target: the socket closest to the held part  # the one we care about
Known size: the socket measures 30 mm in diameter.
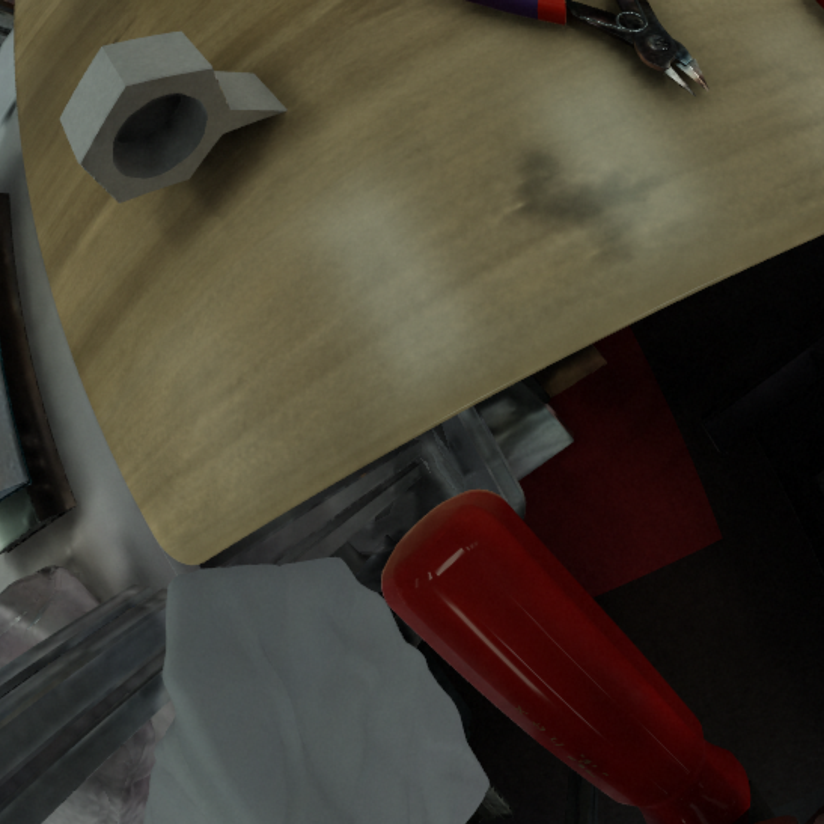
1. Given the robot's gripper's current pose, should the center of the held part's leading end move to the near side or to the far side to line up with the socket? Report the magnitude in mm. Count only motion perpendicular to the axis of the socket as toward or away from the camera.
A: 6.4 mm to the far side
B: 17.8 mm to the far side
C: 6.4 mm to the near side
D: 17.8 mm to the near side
B
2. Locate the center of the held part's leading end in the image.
[418, 522]
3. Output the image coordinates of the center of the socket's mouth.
[160, 137]
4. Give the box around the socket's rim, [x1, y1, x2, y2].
[113, 93, 207, 178]
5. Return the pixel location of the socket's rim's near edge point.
[141, 106]
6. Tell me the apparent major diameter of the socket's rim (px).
108 px
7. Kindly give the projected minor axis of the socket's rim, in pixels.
67 px
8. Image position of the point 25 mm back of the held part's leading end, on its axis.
[508, 616]
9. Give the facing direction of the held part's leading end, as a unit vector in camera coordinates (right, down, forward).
[-0.67, -0.74, -0.12]
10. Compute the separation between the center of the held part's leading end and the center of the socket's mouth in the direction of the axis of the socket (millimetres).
127.3 mm
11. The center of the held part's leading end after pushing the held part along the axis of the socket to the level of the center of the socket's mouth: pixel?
[129, 105]
